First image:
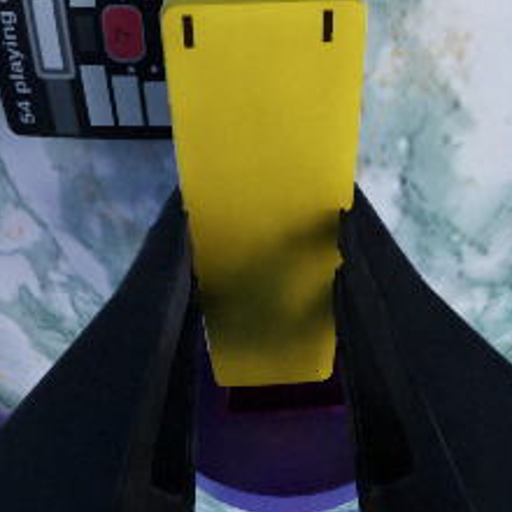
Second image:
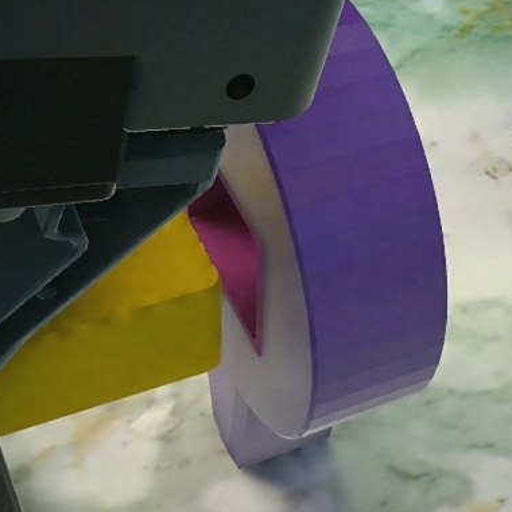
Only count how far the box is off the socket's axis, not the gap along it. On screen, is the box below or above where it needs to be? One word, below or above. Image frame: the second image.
below
